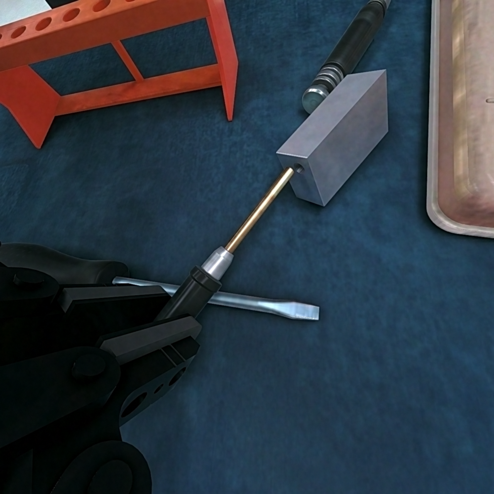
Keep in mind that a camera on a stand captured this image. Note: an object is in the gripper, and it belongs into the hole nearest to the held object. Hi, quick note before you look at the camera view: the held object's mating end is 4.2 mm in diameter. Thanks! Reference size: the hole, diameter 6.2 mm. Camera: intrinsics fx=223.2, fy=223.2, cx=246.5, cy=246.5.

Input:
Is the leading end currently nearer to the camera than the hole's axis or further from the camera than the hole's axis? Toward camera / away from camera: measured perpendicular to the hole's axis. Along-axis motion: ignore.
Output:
nearer
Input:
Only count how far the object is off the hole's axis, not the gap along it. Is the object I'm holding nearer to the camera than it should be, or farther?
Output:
It's nearer than it should be.
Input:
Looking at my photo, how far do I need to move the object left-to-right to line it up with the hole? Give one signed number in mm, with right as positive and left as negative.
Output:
+3 mm
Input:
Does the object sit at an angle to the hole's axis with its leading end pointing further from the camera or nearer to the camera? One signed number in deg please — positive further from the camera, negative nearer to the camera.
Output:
-1.1
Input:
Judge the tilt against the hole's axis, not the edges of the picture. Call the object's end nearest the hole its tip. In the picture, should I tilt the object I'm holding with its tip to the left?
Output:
No
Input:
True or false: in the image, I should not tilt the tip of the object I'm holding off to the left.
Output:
True
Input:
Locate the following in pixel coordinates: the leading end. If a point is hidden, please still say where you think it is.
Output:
(291, 168)
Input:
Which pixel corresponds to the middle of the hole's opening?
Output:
(299, 168)
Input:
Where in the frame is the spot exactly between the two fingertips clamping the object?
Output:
(156, 329)
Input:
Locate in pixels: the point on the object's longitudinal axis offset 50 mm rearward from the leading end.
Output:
(218, 262)
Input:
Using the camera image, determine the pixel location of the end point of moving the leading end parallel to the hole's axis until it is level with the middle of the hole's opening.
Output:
(297, 162)
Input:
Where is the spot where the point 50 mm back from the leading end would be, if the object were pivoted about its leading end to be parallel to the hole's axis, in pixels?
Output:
(212, 256)
